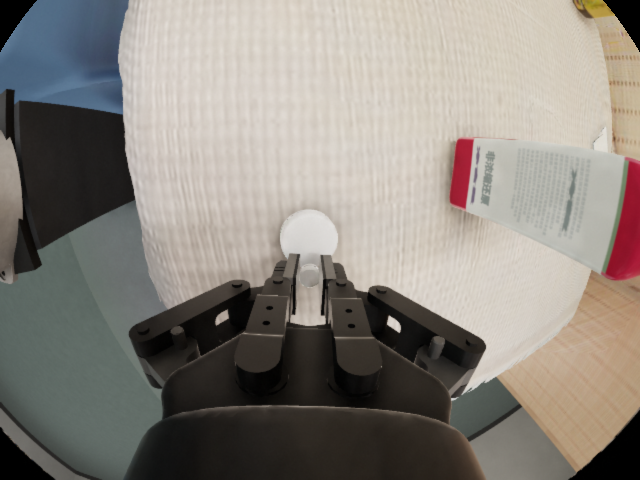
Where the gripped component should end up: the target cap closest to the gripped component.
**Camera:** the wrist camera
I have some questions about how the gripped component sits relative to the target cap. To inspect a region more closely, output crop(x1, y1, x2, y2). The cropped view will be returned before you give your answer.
crop(240, 190, 400, 350)
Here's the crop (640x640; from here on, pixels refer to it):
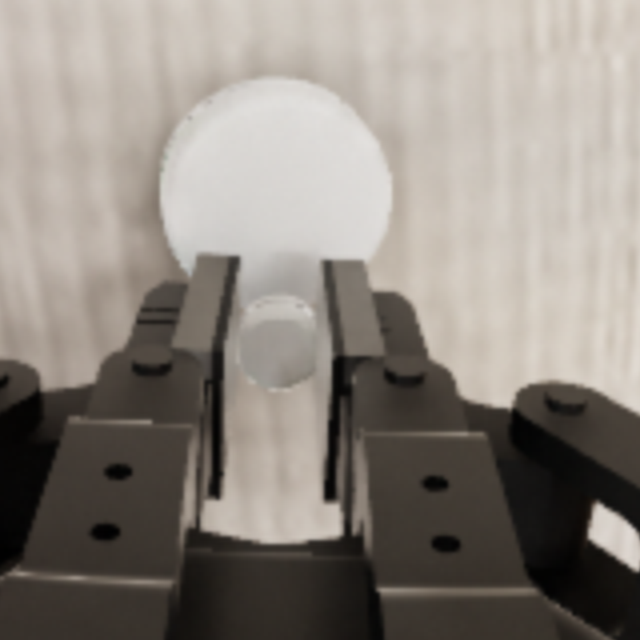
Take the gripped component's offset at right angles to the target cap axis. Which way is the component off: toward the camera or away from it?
Away from the camera, 18.8 mm.
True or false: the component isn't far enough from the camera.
False
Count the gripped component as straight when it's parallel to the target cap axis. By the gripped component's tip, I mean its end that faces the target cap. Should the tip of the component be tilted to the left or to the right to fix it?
The tip should be tilted to the left.
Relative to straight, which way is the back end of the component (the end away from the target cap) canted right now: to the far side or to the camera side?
Camera side
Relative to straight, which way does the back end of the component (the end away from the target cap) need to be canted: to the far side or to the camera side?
Far side
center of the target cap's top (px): (281, 209)
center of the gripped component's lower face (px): (278, 335)
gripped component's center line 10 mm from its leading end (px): (277, 354)
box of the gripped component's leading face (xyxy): [236, 294, 321, 374]
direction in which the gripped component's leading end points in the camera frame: [-0.02, -0.17, 0.99]
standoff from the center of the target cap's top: 0.0047 m
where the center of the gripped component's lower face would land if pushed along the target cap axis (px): (274, 322)
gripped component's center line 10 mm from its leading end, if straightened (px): (288, 364)
